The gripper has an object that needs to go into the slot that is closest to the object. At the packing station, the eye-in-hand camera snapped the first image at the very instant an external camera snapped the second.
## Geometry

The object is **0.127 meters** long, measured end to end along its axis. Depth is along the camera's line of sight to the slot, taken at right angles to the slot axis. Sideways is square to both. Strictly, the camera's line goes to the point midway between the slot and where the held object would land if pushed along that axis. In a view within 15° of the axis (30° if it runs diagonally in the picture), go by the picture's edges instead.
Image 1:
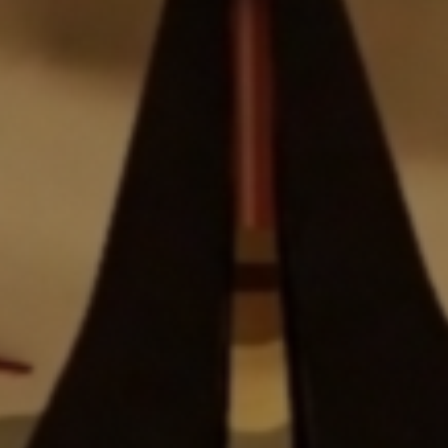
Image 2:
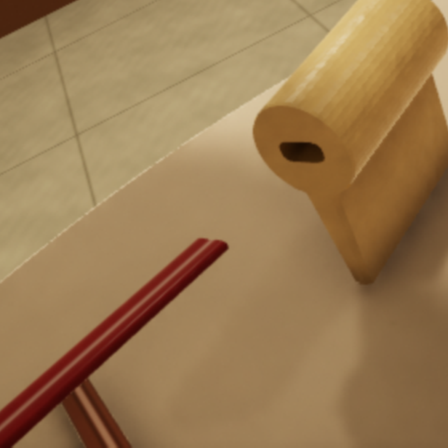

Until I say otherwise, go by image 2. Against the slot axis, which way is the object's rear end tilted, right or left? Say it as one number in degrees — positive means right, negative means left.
-7
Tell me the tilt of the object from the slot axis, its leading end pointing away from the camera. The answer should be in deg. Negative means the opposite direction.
5
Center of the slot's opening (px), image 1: [251, 277]
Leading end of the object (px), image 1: [252, 220]
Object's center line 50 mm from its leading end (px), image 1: [250, 92]
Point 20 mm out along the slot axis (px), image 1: [250, 216]
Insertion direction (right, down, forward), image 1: [-0.05, 0.57, 0.82]
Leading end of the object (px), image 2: [212, 244]
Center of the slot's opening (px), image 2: [301, 152]
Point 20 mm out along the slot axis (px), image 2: [232, 237]
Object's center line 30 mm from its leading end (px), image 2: [57, 382]
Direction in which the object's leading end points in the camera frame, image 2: [0.57, -0.49, 0.66]
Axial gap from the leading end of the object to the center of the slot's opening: 23.5 mm
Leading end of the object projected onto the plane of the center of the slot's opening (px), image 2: [295, 142]
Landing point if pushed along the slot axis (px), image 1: [253, 291]
